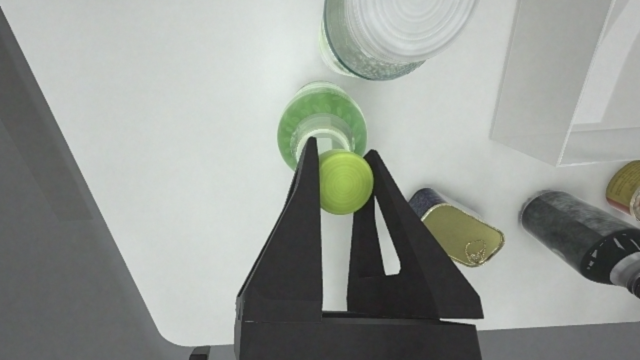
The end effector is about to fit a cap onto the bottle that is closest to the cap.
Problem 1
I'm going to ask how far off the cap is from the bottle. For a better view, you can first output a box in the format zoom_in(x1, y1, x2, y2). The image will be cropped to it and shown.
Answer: zoom_in(290, 100, 420, 230)
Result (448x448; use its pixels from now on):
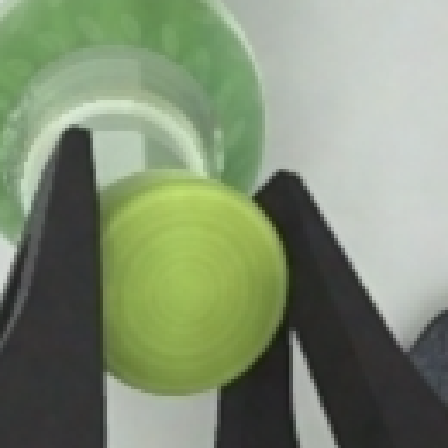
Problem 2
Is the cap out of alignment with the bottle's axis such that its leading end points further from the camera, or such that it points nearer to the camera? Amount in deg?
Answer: further, 10 deg
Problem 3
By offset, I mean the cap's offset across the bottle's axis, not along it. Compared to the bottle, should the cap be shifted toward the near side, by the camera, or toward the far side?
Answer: Toward the near side, 6.4 mm.
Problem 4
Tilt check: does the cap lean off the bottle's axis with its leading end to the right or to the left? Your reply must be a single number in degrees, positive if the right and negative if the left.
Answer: -13
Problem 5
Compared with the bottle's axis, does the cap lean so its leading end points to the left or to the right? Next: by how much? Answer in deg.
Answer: left, 13 deg
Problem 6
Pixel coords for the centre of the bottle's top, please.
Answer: [115, 213]
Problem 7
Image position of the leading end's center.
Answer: [161, 274]
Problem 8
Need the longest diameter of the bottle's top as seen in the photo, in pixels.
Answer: 170 px
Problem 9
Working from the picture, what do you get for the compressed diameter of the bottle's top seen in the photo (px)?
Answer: 160 px
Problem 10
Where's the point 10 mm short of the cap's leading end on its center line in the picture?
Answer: [182, 289]
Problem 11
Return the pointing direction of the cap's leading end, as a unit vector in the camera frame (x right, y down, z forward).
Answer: [-0.21, -0.21, 0.95]
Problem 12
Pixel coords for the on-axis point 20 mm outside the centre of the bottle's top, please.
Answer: [119, 266]
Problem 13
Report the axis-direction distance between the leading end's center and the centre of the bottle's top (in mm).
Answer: 10.2 mm
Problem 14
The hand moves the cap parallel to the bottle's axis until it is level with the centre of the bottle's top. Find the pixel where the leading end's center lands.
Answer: [155, 246]
